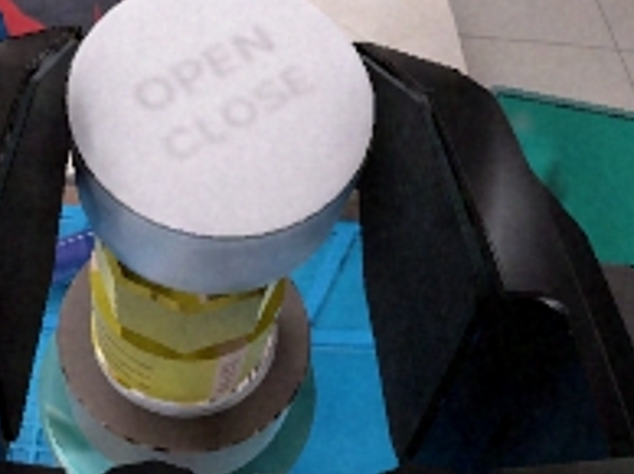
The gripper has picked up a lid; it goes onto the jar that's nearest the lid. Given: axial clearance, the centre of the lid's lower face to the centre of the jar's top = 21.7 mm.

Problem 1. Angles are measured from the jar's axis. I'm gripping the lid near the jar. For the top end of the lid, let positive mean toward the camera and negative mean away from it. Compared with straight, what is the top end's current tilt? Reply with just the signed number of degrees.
8.5
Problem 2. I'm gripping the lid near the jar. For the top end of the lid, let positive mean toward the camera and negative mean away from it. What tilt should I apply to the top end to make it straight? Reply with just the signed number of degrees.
-8.5
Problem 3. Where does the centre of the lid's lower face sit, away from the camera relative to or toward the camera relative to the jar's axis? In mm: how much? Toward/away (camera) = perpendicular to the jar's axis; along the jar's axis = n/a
toward, 4 mm
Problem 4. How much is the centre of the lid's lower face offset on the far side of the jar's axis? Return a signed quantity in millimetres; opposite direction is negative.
-4
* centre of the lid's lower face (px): x=211, y=164
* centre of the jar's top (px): x=193, y=225
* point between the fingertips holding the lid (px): x=216, y=48
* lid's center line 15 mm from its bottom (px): x=220, y=102
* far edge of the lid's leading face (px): x=223, y=54
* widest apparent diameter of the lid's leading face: 271 px
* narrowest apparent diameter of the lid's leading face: 240 px
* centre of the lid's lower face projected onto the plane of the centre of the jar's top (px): x=200, y=250
